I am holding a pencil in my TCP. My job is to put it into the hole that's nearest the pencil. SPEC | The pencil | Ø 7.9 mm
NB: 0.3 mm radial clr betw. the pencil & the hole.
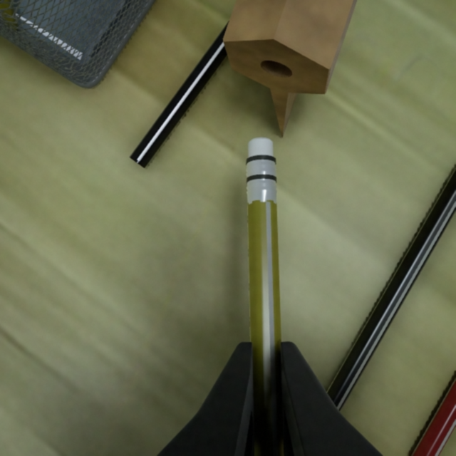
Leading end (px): (260, 141)
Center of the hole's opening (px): (276, 69)
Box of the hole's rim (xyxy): [260, 60, 292, 77]
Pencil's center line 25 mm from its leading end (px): (262, 233)
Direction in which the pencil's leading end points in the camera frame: [-0.01, -0.98, 0.18]
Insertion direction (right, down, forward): [0.32, -0.95, 0.03]
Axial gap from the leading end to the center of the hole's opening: 17.8 mm
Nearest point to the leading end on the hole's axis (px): (254, 134)
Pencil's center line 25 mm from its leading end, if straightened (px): (230, 229)
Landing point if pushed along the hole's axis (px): (281, 78)

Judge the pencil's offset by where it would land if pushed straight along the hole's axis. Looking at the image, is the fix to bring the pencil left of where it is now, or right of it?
The fix is to bring it left.

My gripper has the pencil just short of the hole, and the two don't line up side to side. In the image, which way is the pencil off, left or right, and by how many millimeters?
Right, 2.2 mm

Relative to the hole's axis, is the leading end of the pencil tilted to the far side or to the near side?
Far side

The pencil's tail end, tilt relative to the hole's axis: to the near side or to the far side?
Near side

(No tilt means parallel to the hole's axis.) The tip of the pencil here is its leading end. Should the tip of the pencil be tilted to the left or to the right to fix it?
The tip should be tilted to the right.

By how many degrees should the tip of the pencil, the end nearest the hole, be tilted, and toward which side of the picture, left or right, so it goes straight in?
19° to the right

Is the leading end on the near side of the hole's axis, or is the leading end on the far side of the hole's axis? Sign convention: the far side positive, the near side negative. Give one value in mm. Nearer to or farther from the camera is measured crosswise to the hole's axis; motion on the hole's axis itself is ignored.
4.7

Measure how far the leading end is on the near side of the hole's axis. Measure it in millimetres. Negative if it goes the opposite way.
-4.7
